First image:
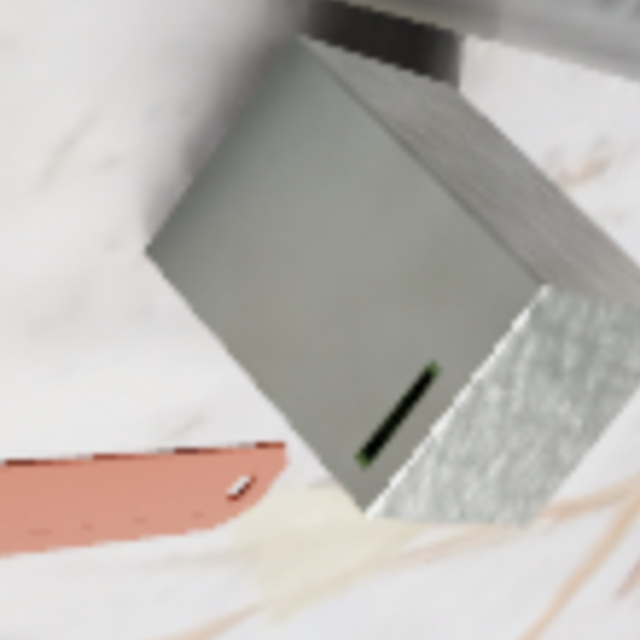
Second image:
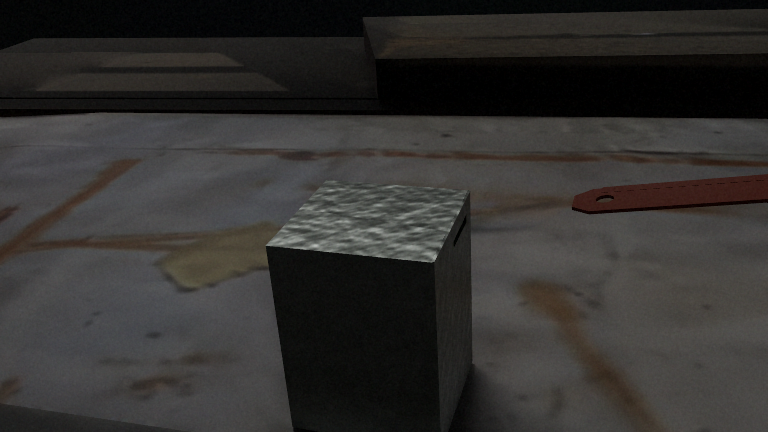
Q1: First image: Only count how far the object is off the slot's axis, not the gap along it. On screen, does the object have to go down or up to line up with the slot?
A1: Up
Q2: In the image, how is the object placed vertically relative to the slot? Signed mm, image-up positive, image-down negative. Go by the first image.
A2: -9 mm
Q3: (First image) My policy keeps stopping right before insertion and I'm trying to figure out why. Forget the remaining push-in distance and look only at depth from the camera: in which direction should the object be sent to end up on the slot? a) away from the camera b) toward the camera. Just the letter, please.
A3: a
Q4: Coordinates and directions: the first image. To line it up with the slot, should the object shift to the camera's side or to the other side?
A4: the other side
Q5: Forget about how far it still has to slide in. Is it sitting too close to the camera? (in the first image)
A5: Yes
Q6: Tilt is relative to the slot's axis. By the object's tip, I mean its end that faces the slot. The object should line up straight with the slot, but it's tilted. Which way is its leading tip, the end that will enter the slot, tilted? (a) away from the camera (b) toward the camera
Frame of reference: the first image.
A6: a
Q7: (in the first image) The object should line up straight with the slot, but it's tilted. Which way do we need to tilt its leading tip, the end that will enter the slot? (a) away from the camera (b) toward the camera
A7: b
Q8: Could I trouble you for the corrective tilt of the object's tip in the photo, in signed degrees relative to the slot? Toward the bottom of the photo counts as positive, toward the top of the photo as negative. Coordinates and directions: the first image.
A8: +5°
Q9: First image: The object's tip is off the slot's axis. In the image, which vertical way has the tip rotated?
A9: Up
